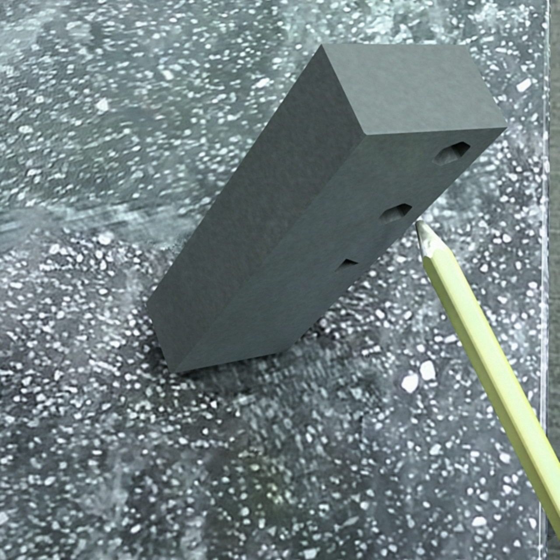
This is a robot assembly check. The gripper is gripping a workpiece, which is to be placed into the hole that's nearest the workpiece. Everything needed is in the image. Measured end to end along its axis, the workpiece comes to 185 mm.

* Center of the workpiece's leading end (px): [418, 221]
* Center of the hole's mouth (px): [394, 213]
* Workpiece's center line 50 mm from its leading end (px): [505, 394]
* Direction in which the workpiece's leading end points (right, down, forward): [-0.37, -0.86, 0.35]
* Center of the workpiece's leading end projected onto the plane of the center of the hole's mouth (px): [408, 199]
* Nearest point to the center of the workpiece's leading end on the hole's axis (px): [404, 234]
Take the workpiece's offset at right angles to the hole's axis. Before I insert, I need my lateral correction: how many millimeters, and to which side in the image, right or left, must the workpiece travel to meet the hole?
4.8 mm, left
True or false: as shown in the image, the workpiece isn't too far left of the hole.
True
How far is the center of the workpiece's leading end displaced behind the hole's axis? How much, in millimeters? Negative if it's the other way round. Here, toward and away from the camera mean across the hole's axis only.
-4.7
